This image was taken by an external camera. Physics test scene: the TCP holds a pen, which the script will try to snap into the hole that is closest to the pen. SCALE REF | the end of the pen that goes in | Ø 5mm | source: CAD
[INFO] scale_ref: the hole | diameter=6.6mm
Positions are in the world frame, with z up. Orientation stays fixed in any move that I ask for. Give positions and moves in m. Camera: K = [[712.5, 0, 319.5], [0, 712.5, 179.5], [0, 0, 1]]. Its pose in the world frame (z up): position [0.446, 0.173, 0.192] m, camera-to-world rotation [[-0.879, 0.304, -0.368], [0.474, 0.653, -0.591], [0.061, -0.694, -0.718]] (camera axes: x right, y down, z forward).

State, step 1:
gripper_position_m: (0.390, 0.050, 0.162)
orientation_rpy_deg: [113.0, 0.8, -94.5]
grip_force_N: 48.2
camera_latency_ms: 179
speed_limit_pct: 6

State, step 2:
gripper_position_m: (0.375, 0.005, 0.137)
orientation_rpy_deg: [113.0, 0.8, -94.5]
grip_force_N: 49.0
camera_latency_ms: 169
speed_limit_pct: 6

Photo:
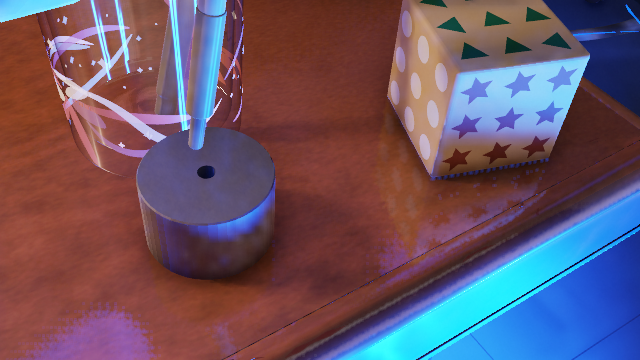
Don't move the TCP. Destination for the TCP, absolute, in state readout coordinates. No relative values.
(0.375, 0.005, 0.137)

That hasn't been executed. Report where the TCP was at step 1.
(0.390, 0.050, 0.162)
